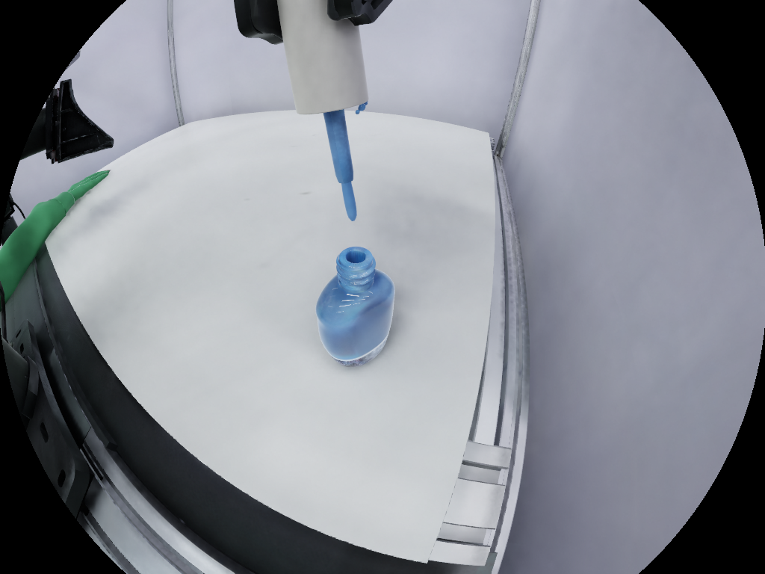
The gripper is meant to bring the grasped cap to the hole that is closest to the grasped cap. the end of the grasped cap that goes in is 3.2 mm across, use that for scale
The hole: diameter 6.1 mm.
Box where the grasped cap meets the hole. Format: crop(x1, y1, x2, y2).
crop(270, 130, 450, 310)
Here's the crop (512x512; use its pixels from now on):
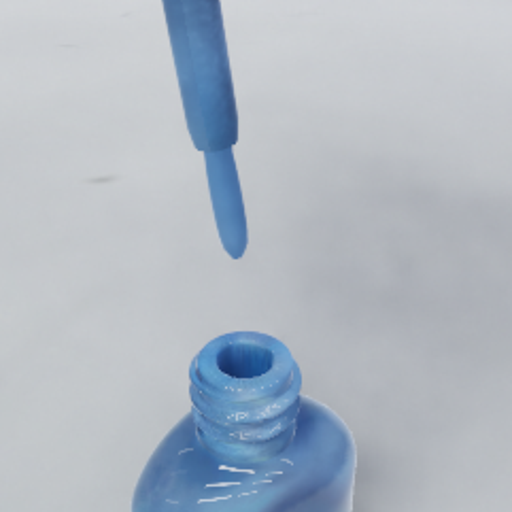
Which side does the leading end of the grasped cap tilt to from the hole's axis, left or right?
right
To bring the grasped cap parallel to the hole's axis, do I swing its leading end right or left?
left
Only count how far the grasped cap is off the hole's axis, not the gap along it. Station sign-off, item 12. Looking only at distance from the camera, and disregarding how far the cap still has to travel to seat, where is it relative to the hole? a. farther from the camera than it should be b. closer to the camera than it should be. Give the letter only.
a
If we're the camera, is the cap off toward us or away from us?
away from us
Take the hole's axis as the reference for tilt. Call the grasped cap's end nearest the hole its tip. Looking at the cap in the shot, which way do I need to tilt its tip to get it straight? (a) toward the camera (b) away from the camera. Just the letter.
a
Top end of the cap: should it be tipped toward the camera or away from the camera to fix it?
away
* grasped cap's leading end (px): (237, 255)
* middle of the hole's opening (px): (244, 358)
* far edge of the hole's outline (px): (244, 340)
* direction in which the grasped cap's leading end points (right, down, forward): [0.08, 0.63, 0.78]
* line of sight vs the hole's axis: 51°
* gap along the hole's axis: 11.4 mm
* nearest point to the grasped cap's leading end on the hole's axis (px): (244, 271)
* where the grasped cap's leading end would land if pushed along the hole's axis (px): (238, 340)
